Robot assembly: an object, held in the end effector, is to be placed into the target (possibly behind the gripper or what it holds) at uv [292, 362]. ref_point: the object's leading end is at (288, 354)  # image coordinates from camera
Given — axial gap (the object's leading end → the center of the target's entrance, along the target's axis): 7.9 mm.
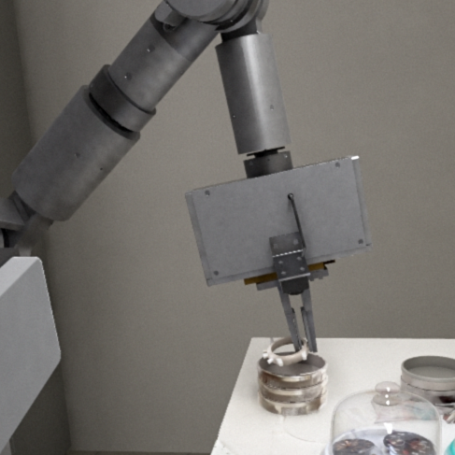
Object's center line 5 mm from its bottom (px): (288, 349)
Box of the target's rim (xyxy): [258, 352, 325, 374]
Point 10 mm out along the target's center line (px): (291, 353)
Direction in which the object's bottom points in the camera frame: [0.17, 0.84, 0.52]
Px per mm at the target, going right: 1.0
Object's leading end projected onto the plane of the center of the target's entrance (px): (289, 362)
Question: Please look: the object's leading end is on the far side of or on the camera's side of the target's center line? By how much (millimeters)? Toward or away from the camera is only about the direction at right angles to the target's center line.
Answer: Hard to tell from this view: probably between 1 mm to the camera's side and 11 mm to the far side. I'd look again from closer, or from another side.
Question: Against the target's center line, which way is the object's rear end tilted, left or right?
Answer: Left
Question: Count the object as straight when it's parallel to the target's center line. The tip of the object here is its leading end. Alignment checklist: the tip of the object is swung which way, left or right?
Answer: right
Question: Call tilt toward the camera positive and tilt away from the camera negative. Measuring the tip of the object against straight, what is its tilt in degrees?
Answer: -13°
